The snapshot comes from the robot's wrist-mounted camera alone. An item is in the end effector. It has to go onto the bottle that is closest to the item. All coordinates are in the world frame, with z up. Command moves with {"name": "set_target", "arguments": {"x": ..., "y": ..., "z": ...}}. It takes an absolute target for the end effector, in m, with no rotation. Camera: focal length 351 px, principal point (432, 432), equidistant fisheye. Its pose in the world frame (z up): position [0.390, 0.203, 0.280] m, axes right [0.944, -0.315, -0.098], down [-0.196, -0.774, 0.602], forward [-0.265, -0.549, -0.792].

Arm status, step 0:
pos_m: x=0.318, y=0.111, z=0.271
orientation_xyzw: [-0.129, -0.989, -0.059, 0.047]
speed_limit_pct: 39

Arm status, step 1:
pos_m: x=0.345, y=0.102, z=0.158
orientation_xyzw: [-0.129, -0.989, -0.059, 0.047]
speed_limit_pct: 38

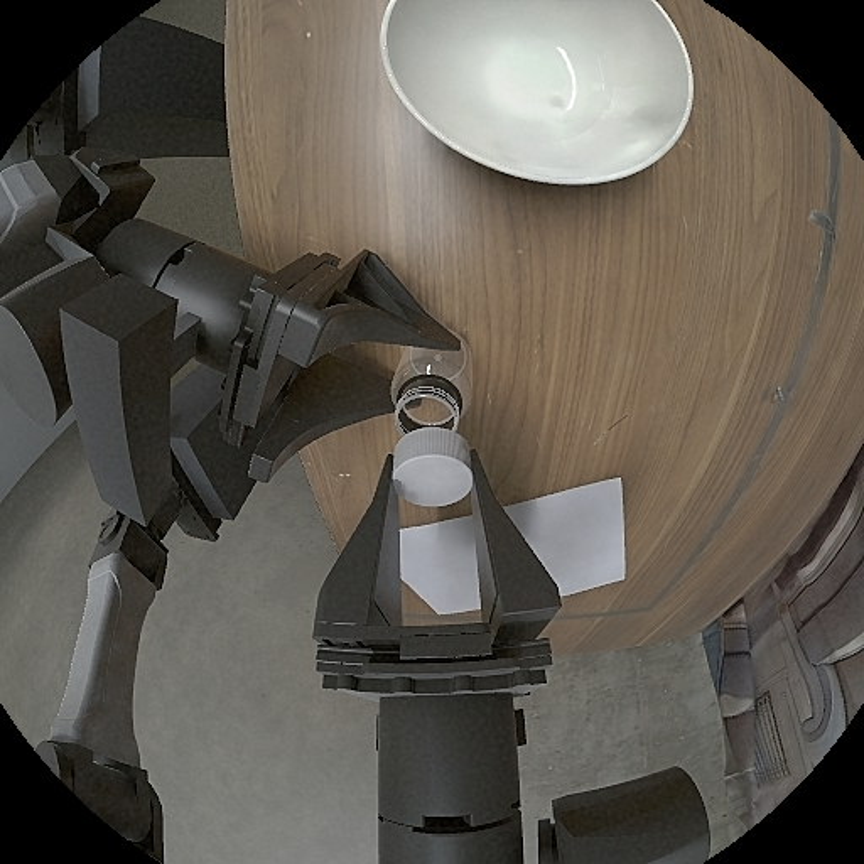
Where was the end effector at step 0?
x=0.318, y=0.111, z=0.271
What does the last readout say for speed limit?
38%
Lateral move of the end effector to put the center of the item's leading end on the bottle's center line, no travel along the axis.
{"name": "set_target", "arguments": {"x": 0.343, "y": 0.109, "z": 0.158}}
